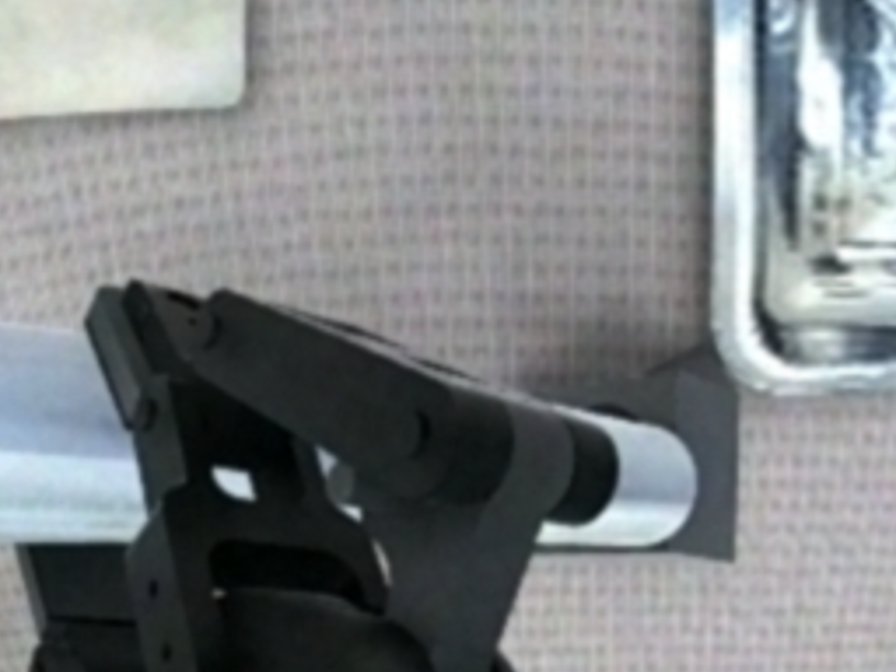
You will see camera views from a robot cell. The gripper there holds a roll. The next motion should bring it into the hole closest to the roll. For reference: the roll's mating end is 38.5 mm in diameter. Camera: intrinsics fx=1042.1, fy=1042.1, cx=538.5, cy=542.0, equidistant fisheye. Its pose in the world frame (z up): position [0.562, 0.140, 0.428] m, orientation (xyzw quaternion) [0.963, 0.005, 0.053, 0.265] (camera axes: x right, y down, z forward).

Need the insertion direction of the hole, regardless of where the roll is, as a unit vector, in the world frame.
[0.75, -0.43, -0.50]

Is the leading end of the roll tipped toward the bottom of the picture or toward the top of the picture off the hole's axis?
Up

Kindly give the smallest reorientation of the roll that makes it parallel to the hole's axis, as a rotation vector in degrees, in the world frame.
[-4, -8, 0]

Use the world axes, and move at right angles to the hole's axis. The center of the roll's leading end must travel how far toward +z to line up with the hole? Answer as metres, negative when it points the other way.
-0.021

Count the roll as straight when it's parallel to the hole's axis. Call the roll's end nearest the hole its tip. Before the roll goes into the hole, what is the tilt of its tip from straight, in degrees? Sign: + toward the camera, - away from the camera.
-8°

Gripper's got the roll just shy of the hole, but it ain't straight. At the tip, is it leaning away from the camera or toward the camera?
Away

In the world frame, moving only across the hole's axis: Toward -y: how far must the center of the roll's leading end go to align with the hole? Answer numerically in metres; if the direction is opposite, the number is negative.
0.001

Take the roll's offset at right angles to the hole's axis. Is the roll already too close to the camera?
Yes

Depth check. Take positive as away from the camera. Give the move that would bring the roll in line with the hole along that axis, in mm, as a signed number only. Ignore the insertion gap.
+25

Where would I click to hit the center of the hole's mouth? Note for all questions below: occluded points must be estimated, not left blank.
(598, 460)

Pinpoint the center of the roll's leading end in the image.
(645, 485)

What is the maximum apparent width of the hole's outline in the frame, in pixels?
116 px

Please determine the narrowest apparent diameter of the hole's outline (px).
87 px

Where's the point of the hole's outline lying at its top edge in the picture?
(612, 403)

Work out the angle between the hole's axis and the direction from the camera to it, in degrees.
41°

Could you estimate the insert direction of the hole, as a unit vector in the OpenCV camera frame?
[0.68, 0.10, 0.73]

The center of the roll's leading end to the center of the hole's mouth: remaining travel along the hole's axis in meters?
0.003 m

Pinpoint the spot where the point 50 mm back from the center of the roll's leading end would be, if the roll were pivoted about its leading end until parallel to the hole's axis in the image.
(540, 460)

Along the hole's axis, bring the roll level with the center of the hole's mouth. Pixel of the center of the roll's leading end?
(651, 486)
